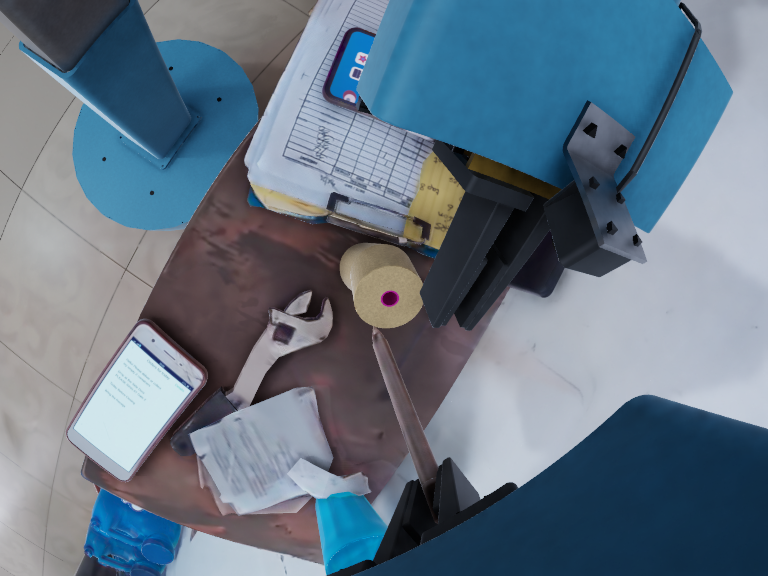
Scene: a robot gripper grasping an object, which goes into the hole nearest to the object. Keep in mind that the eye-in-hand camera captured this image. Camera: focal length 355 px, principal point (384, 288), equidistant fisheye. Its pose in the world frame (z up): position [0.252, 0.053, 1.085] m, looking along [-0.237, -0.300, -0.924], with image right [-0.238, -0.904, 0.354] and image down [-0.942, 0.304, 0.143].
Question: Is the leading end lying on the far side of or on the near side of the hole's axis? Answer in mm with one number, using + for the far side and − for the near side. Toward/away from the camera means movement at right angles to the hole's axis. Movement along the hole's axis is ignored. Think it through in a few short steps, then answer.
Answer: Leading end at (373, 326), hole at (389, 298)
Gap along the axis ≈ 9.6 mm
Pushed straight in, it lands at (372, 318)
Its miss has a component of 14.6 px to the far side
Scale that way ≈ 1.23 px/mm
Offset = 14.6 / 1.23 = 11.9 mm
Answer: 11.9

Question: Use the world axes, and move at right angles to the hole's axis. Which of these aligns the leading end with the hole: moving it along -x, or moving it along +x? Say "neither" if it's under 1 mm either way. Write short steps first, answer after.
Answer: Move right ≈ 15.5 mm, along [0.01, -0.96, 0.28]
Move to the far side ≈ -11.9 mm, along [-0.97, -0.08, -0.25]
x: 15.5 × 0.01 + -11.9 × -0.97 = 11.7 mm
Answer: +x

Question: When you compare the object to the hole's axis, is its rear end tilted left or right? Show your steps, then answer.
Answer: Leading end at (373, 326)
50 mm back along its center line: (391, 374)
If it were straight, that would be at (384, 375)
The difference has a component of 6.7 px right
At about 1.78 px/mm, that's 6.7 / 1.78 = 3.8 mm
Its rear end leans asin(3.8 / 50) = 4° that way, so its leading end points left
Answer: Right

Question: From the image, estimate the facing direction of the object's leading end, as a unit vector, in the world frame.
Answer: [0.28, -0.20, -0.94]

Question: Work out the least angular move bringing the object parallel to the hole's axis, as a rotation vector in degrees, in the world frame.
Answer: [-4, 1, -1]

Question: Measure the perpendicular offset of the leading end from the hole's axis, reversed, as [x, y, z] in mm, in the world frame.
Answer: [11.6, -13.8, 7.3]

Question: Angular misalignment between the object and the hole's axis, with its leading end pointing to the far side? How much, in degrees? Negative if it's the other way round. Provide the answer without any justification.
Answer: -1

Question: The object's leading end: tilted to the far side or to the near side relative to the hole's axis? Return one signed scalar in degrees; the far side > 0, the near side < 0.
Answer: -1
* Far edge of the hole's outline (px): (391, 305)
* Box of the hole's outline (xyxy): [382, 292, 397, 305]
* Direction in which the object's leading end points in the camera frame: [-0.22, -0.46, 0.86]
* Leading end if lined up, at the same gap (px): (392, 305)
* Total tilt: 4°
